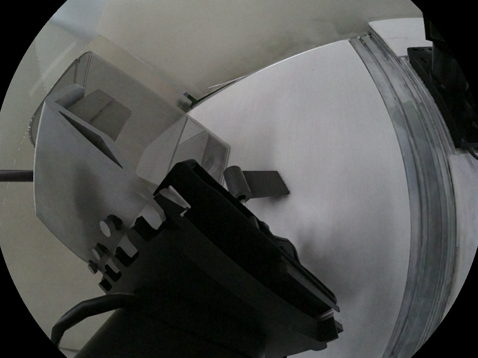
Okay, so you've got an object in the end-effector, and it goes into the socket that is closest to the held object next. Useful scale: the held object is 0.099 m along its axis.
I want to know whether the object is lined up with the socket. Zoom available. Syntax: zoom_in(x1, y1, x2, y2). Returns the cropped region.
zoom_in(190, 170, 290, 270)
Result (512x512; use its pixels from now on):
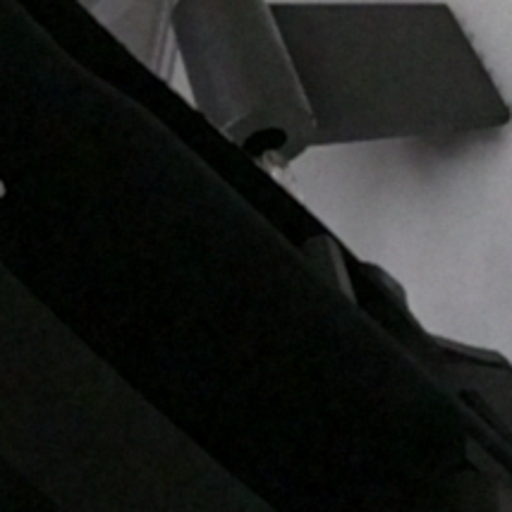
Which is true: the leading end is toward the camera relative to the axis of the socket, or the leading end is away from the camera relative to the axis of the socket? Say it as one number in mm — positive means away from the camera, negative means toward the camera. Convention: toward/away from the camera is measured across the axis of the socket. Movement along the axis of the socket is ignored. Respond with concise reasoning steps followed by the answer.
Leading end at x=269, y=152, socket at x=264, y=142
Gap along the axis ≈ 8.1 mm
Pushed straight in, it lands at x=258, y=123
Its miss has a component of 19.7 px toward the camera
Scale that way ≈ 2.57 px/mm
Offset = 19.7 / 2.57 = 7.7 mm
So: -7.7
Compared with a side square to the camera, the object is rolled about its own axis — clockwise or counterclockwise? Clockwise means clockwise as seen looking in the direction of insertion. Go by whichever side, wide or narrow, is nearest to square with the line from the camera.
clockwise
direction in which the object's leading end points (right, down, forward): [-0.26, -0.62, 0.74]
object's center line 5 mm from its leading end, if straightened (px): x=275, y=171
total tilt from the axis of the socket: 7°
